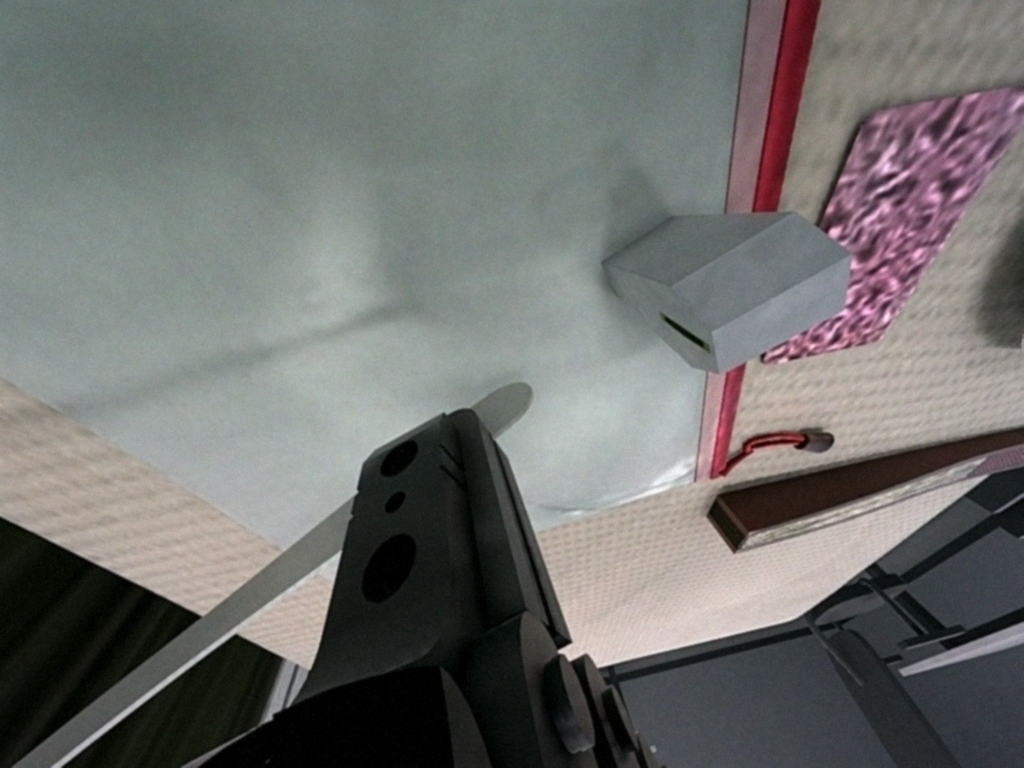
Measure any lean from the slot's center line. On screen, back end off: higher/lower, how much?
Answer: Lower, 8°

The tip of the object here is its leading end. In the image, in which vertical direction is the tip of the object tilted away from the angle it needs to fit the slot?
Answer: Up

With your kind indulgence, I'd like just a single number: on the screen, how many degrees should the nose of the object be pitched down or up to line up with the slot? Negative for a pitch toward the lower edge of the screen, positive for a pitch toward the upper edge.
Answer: -8°

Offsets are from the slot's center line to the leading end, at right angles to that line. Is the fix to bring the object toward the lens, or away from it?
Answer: Away from the lens, 5.2 mm.

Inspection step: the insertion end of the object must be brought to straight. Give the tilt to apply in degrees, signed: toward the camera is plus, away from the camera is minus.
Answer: 20°

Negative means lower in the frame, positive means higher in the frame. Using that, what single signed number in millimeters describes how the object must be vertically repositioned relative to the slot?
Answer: -6.4 mm

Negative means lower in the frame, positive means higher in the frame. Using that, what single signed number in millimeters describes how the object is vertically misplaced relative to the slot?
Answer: +6.4 mm

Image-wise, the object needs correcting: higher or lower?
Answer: Lower
